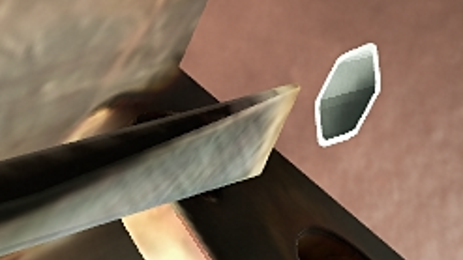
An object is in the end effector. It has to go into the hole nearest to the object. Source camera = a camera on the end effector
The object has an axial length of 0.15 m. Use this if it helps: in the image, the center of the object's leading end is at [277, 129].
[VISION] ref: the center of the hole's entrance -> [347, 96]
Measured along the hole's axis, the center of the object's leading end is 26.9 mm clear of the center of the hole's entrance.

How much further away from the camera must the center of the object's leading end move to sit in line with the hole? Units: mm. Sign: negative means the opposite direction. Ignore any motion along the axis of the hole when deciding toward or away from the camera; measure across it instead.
5
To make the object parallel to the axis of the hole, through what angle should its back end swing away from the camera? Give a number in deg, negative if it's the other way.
-1
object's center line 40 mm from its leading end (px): [66, 189]
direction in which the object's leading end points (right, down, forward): [0.60, -0.12, 0.79]
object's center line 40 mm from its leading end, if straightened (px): [72, 189]
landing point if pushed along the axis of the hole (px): [372, 101]
